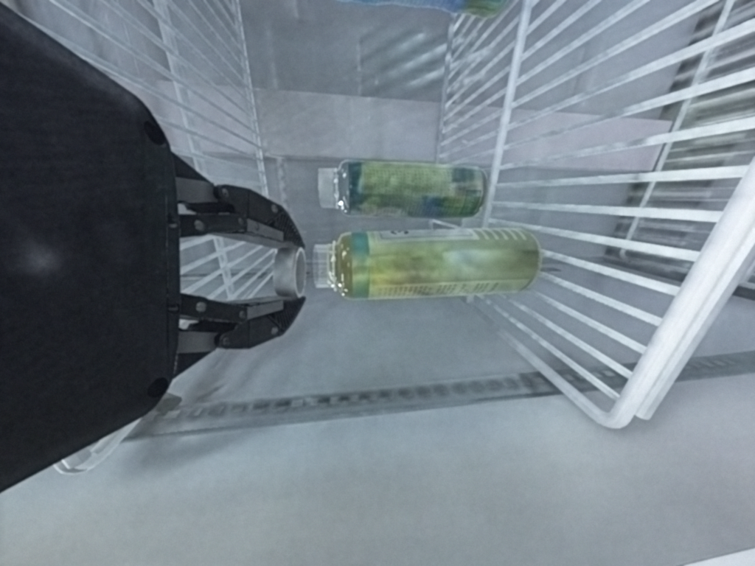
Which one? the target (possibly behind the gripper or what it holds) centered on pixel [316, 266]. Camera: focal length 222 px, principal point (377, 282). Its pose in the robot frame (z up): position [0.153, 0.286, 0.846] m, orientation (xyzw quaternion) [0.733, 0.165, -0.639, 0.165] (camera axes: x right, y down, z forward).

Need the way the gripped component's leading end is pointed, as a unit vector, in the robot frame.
[0.03, -0.05, -1.00]
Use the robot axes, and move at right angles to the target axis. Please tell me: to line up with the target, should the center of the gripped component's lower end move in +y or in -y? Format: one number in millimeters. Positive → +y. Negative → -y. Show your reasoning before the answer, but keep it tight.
Move down in the image ≈ -4.8 mm, along [0.40, -0.92, 0.00]
Move away from the camera ≈ -2.3 mm, along [-0.92, -0.40, 0.00]
y: -4.8 × -0.92 + -2.3 × -0.4 = 5.3 mm
So: 5.3
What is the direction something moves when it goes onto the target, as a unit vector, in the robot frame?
[0.00, 0.00, -1.00]
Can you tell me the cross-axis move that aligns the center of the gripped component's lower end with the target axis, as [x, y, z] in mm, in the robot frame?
[0.3, 5.3, 0.0]
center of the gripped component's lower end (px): (301, 272)
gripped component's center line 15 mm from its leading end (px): (281, 272)
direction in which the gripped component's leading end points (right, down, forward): [0.99, 0.03, 0.13]
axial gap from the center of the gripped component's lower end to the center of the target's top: 12.2 mm
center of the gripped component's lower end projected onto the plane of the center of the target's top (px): (316, 272)
